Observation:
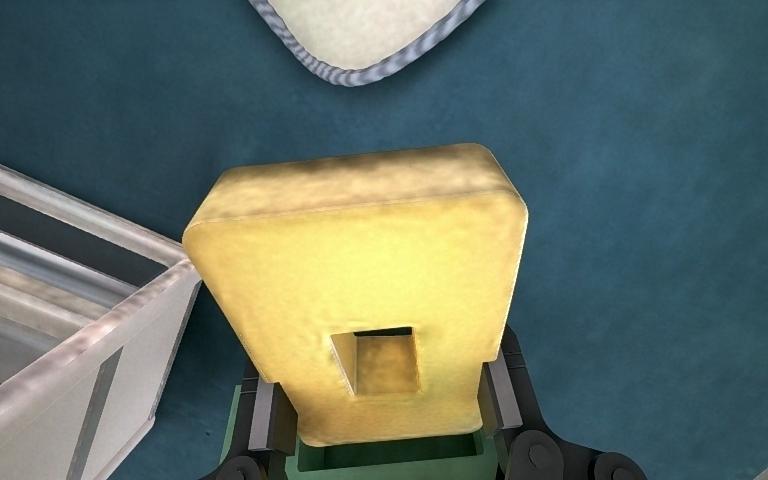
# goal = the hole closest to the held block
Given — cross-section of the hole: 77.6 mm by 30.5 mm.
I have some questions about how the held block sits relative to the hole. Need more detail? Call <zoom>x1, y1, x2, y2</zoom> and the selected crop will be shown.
<zoom>190, 60, 610, 480</zoom>
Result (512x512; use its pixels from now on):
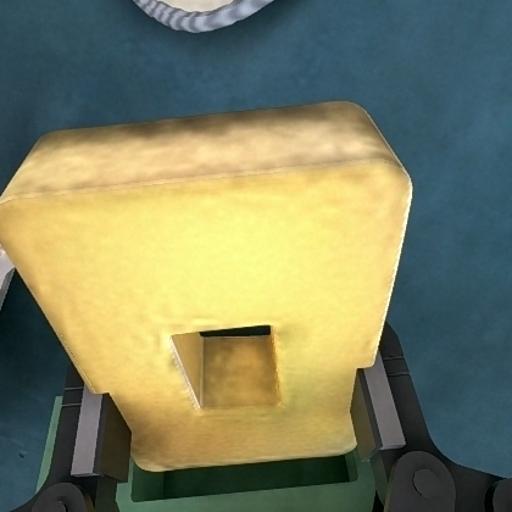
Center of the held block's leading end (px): (246, 427)
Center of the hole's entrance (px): (239, 441)
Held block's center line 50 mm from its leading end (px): (231, 346)
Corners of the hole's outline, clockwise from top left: (138, 408), (339, 386), (359, 481), (130, 502)
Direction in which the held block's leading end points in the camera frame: [0.09, 0.77, 0.64]
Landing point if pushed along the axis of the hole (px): (247, 430)

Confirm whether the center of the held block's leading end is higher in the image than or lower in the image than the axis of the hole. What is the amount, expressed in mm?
Higher, 3.7 mm

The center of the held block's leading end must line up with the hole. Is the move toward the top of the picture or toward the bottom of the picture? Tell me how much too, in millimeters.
Down, 3.7 mm

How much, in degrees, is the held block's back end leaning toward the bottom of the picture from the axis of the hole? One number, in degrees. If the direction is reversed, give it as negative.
-11

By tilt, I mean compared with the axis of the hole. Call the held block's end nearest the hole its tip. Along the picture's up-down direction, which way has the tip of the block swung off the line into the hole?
Downward
